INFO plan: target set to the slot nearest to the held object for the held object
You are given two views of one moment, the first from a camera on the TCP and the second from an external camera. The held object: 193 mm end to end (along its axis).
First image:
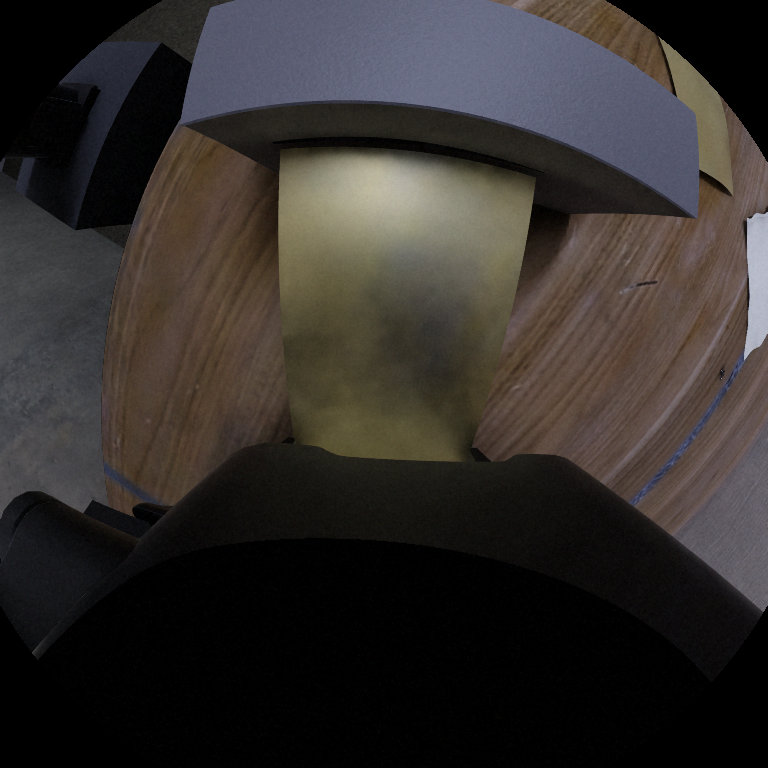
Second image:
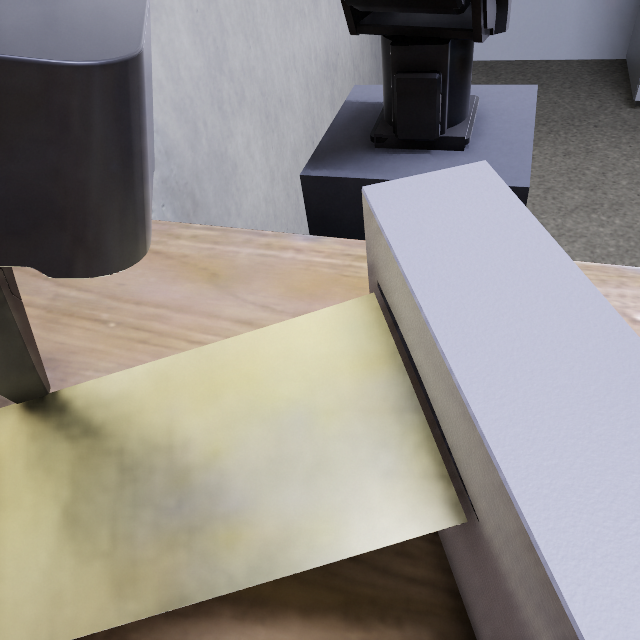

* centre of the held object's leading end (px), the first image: [413, 151]
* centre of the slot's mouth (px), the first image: [413, 142]
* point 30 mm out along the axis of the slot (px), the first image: [405, 237]
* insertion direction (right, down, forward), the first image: [0.08, -0.89, -0.45]
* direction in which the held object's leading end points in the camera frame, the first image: [0.08, -0.84, -0.54]
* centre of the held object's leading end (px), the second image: [412, 384]
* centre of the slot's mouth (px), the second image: [418, 375]
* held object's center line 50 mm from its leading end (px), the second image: [242, 436]
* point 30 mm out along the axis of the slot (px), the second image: [312, 400]
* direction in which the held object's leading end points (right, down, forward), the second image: [0.96, -0.29, -0.02]
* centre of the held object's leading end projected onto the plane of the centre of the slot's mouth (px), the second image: [418, 383]
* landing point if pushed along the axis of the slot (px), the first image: [413, 145]
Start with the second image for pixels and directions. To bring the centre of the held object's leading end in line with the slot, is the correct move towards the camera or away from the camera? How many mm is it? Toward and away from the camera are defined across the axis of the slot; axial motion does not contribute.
towards, 2.3 mm
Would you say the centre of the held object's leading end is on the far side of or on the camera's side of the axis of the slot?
far side
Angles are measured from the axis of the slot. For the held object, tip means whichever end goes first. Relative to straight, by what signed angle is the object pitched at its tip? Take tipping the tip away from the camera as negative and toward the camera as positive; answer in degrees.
+5°
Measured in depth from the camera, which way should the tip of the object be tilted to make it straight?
Away from the camera
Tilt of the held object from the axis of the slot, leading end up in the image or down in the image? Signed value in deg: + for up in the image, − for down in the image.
4
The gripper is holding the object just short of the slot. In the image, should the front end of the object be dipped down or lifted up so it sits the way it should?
down
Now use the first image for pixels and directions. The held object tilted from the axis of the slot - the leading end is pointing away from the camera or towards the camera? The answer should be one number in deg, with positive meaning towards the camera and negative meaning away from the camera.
6
